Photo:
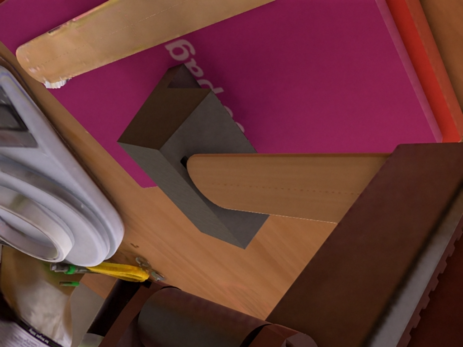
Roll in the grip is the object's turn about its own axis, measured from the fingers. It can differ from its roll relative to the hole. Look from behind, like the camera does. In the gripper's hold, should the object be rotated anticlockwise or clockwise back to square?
It should be rotated anticlockwise by 5 degrees.
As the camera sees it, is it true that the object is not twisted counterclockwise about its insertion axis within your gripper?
Yes
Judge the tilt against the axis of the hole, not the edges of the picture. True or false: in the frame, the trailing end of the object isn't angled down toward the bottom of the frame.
True
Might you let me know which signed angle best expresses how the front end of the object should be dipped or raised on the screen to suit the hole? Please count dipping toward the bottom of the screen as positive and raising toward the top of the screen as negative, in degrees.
-6°
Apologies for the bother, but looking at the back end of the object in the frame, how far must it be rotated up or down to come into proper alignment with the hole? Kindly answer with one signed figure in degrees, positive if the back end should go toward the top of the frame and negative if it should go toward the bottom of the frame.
-6°
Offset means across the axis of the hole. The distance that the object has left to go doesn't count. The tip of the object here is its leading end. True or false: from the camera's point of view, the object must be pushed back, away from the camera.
True
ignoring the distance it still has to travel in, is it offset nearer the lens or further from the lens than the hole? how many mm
nearer the lens, 4.8 mm
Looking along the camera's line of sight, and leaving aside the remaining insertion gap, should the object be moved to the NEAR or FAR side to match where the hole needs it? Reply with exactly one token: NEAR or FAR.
FAR
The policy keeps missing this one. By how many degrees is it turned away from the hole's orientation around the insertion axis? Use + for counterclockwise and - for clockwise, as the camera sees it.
-10°
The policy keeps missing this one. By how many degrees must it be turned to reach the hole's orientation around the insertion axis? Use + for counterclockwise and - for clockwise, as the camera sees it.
10°
